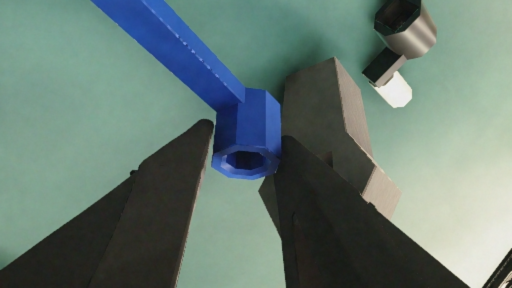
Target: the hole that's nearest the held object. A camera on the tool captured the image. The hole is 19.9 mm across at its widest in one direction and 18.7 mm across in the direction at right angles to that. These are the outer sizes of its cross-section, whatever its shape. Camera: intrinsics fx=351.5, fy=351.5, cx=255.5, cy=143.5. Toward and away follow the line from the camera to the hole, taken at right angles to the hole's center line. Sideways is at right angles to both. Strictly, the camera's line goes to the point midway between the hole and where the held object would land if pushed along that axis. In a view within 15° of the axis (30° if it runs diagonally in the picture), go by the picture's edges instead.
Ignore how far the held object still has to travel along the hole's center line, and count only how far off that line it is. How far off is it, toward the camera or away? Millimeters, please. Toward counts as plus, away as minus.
+5.3 mm
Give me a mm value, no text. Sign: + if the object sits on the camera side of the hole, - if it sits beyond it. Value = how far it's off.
5.3
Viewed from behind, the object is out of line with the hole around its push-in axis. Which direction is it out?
Counterclockwise
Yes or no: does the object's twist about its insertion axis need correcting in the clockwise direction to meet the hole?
Yes
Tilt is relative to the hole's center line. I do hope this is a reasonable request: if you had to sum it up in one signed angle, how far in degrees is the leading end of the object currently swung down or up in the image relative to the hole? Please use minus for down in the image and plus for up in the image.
-3°
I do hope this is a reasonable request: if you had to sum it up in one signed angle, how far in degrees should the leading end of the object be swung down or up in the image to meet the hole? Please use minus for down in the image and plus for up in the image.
+3°
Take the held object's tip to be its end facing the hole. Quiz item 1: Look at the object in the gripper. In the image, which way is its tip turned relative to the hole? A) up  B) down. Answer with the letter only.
B
